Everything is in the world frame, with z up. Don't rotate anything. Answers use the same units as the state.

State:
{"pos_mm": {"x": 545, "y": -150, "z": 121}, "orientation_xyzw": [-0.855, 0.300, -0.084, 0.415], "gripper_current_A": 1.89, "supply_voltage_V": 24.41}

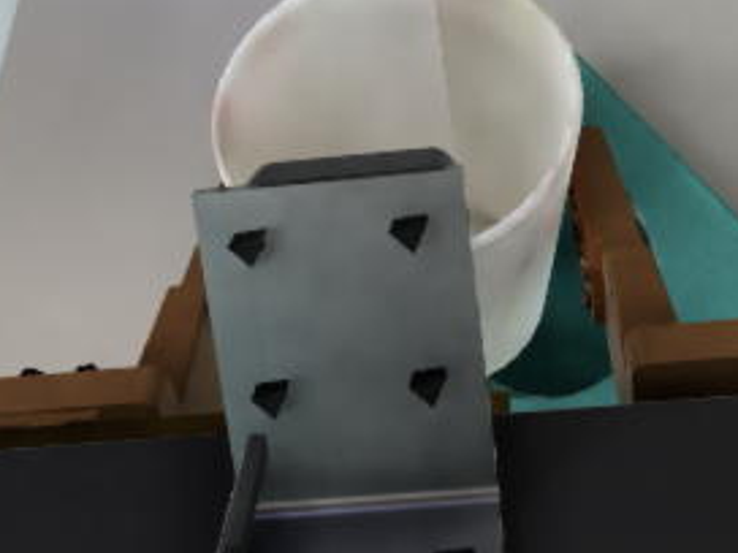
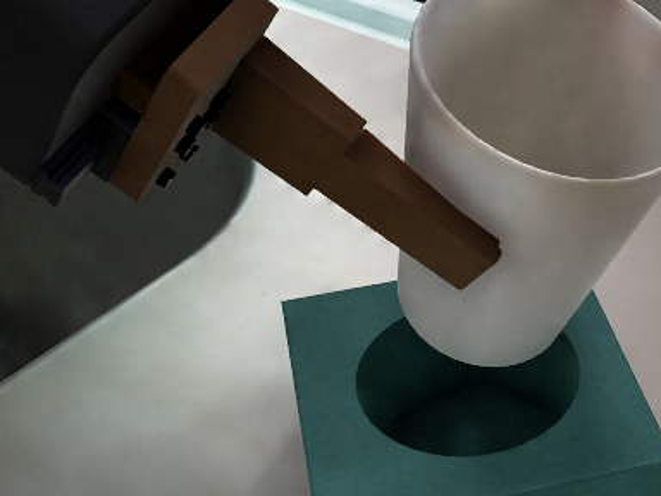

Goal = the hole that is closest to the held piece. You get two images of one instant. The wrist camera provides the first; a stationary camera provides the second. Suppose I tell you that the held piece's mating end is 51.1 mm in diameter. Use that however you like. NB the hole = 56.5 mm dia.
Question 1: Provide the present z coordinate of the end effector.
121 mm
